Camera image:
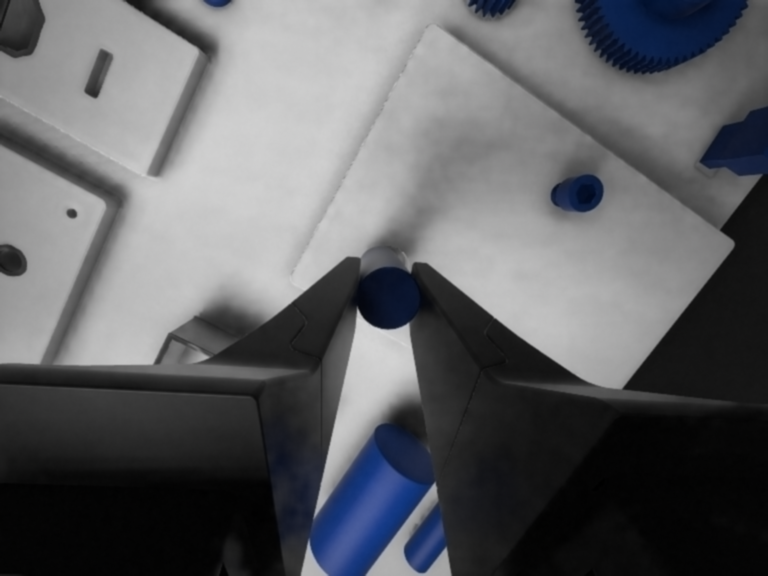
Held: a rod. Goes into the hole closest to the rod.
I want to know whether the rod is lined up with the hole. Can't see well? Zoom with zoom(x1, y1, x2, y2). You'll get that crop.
zoom(330, 230, 450, 350)
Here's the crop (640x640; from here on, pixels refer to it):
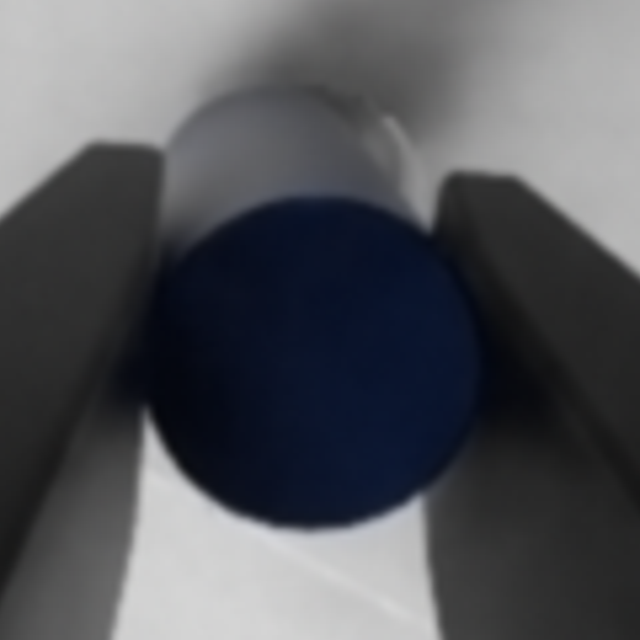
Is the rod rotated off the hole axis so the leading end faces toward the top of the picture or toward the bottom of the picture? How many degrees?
0°
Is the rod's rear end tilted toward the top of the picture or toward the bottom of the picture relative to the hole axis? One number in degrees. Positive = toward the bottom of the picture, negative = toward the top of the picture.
0
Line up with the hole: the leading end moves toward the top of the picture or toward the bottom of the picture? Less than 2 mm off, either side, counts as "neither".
neither
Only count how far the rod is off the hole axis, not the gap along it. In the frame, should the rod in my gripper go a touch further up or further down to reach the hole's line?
down
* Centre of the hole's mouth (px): (309, 202)
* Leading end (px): (263, 197)
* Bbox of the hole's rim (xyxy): [195, 88, 422, 312]
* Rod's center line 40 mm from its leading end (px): (302, 324)
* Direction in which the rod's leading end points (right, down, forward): [-0.06, -0.22, 0.97]
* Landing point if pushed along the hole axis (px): (262, 191)
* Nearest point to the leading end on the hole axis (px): (312, 208)
